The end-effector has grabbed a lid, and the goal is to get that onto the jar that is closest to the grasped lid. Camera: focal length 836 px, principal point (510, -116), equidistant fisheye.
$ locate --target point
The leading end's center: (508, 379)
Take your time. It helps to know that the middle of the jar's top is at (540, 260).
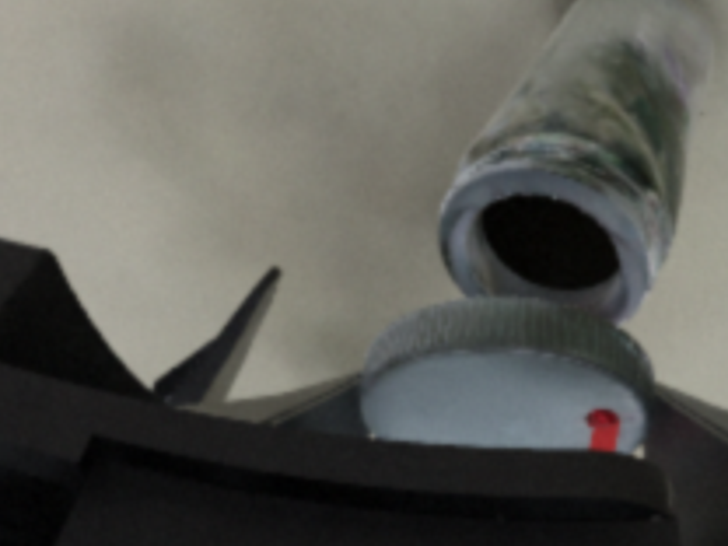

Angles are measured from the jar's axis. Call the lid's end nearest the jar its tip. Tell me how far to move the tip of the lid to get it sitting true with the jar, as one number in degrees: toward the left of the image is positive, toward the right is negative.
-17°
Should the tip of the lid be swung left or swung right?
It should be swung right.
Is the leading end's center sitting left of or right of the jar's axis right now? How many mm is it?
right, 4.2 mm
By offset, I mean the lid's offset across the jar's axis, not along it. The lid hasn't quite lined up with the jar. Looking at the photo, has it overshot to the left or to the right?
It has overshot to the right.
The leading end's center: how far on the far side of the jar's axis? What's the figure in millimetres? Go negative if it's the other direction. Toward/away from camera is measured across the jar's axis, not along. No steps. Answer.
8.7
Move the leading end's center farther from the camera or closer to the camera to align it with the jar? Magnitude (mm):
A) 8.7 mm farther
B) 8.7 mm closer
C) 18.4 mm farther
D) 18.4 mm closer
B
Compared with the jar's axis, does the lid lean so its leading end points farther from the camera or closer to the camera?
closer
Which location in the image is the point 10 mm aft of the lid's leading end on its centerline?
(505, 424)
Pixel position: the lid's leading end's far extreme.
(473, 440)
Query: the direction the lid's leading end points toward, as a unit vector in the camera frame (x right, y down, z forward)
[0.05, -0.39, 0.92]
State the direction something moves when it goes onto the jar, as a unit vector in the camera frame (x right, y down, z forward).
[0.31, -0.21, 0.93]
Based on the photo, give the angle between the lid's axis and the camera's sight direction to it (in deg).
57°
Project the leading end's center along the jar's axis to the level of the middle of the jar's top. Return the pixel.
(546, 296)
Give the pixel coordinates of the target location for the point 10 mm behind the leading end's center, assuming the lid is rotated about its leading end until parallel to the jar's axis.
(490, 417)
